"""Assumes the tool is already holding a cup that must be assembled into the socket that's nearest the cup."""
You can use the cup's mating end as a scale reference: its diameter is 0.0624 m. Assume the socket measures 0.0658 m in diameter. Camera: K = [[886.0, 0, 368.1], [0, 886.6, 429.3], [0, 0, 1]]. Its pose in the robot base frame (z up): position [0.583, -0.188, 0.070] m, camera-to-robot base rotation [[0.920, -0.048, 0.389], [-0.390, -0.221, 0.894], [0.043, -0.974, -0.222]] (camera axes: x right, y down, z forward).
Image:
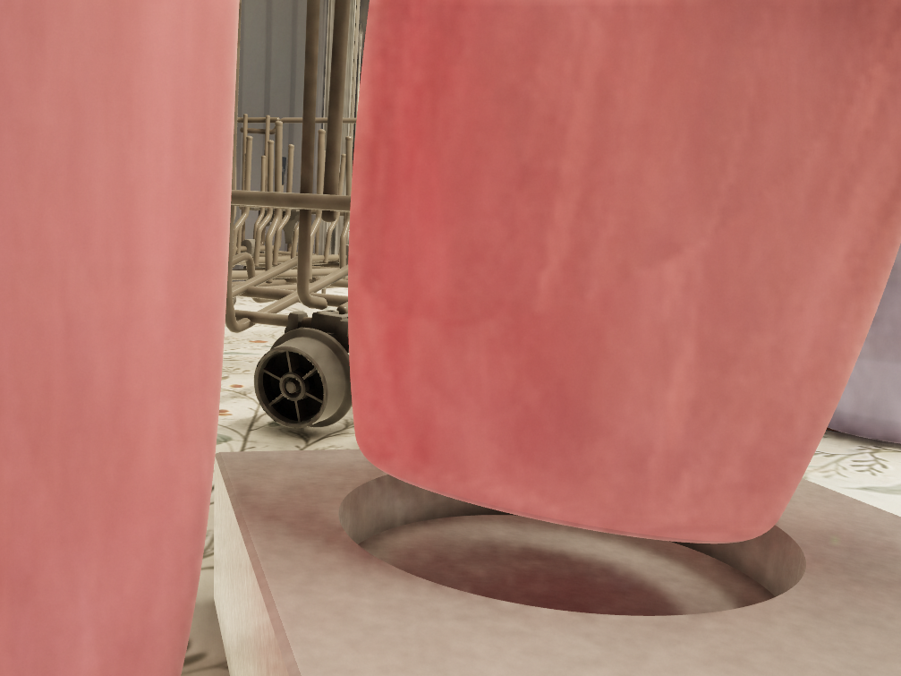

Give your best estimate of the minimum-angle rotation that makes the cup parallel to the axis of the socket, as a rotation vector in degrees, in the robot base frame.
[4, -10, 0]
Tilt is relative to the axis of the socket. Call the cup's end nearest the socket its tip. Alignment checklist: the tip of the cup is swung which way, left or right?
left
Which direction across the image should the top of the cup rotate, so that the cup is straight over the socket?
Left
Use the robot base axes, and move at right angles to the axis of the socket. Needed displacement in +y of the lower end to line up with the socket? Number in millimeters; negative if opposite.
1.6
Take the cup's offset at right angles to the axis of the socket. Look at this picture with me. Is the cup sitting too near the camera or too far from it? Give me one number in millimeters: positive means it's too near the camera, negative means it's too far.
+3.0 mm
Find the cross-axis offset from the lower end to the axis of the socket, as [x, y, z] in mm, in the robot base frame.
[3.0, 1.6, 0.0]
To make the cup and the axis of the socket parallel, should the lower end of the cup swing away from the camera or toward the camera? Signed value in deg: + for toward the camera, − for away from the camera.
-9
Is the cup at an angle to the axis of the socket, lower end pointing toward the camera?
Yes
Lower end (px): (552, 495)
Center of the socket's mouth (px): (560, 520)
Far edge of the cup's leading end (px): (553, 473)
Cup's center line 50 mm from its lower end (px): (620, 143)
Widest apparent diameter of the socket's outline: 471 px
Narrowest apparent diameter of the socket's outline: 144 px
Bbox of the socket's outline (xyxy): [338, 462, 805, 615]
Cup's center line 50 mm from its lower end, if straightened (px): (586, 130)
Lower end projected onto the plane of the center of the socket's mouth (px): (549, 525)
